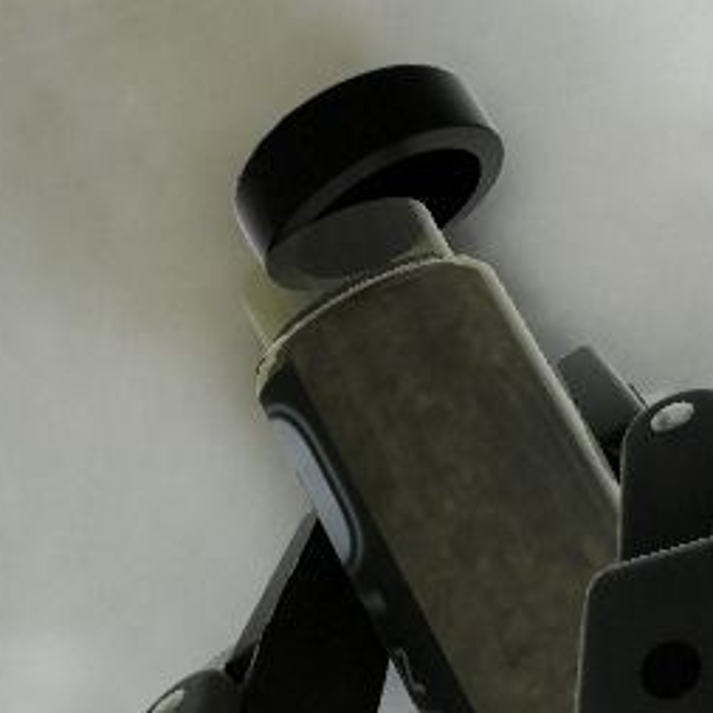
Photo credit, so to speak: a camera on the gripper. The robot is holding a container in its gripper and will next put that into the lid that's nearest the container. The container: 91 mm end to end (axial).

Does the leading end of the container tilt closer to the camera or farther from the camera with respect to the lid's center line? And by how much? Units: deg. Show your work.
If it were straight, the container would be seen about 68° from end-on
It's seen about 69° from end-on
Its tail end leans 69 - 68 = 1° farther from the camera, so its leading end points closer to the camera
So: Closer, 1°
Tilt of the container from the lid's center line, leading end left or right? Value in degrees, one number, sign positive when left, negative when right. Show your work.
Leading end at (339, 259)
50 mm back along its center line: (482, 521)
If it were straight, that would be at (488, 518)
The difference has a component of 6.8 px left
At about 6.26 px/mm, that's 6.8 / 6.26 = 1.1 mm
Its tail end leans asin(1.1 / 50) = 1° that way, so its leading end points right
So: -1
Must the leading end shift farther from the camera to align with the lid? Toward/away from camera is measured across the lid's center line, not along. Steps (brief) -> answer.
Leading end at (339, 259), lid at (392, 219)
Gap along the axis ≈ 0.5 mm
Pushed straight in, it lands at (338, 257)
Its miss has a component of 6.1 px farther from the camera
Scale that way ≈ 2.34 px/mm
Offset = 6.1 / 2.34 = 2.6 mm
So: No
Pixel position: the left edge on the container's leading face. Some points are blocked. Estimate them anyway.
(249, 308)
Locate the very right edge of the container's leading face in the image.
(427, 212)
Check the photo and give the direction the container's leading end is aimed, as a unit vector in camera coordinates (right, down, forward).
[-0.49, -0.86, 0.12]
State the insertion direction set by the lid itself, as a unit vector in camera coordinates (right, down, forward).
[-0.51, -0.85, 0.14]
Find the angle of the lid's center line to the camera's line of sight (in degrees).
67°
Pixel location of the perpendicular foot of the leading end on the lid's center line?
(393, 222)
